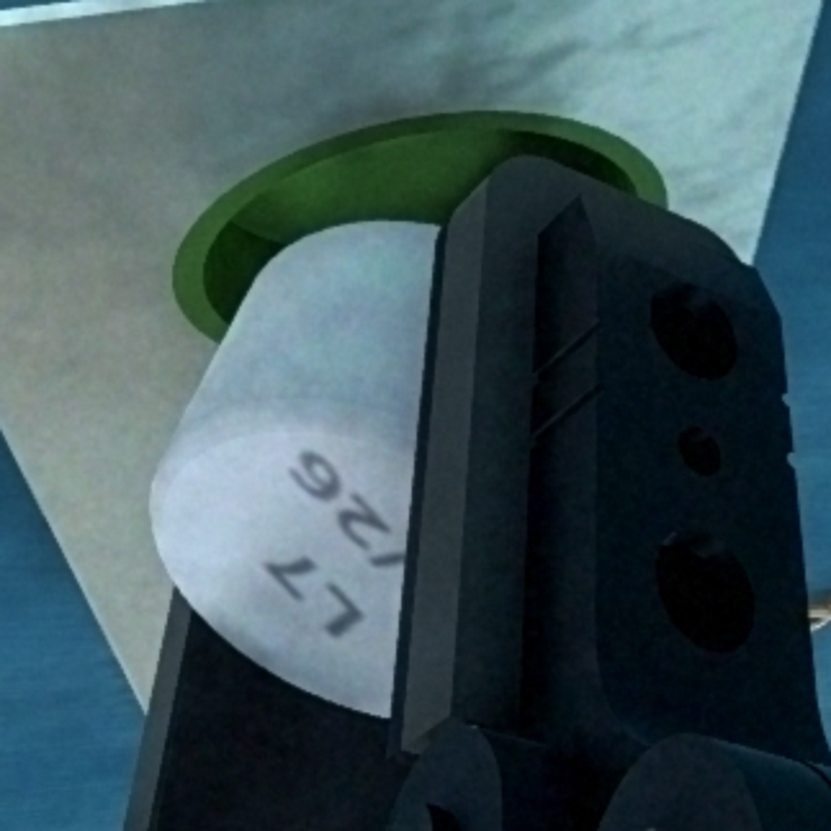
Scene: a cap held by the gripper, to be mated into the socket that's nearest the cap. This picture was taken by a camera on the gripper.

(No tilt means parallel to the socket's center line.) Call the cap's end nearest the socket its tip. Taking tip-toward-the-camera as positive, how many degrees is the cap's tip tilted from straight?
-19 degrees
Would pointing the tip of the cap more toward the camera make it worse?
No
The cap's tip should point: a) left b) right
a
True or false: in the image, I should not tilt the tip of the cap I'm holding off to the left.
False
